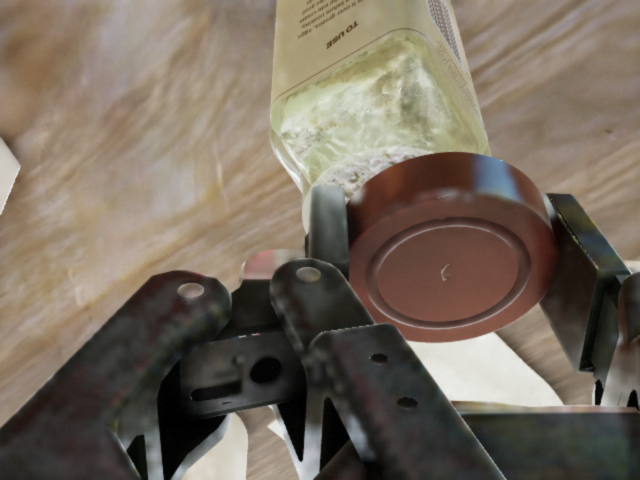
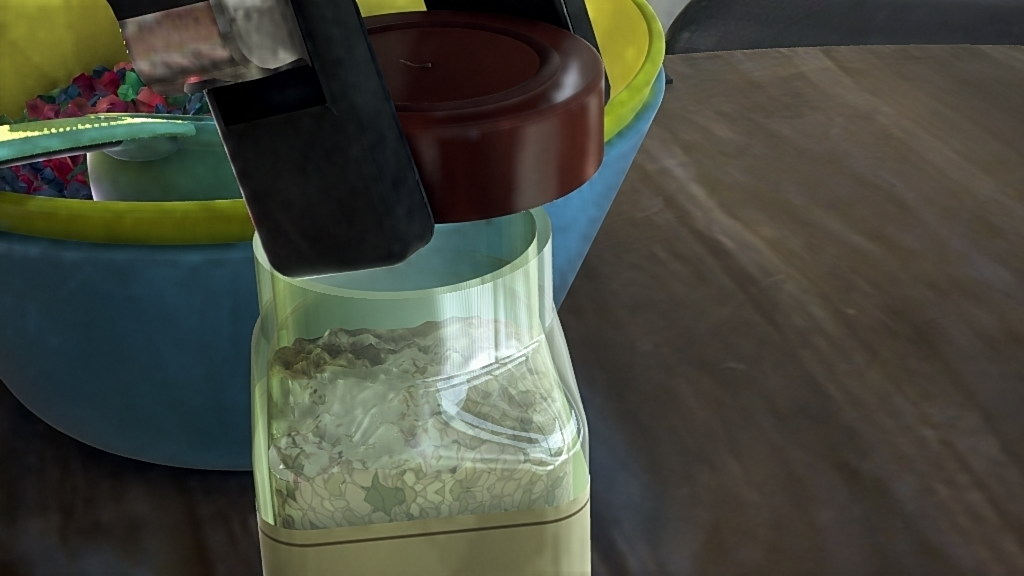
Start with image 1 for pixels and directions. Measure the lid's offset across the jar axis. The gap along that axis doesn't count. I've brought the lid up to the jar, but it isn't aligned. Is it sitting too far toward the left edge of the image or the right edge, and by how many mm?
The right edge, 10.3 mm
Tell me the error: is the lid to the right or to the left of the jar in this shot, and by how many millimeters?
To the right, 10.3 millimeters
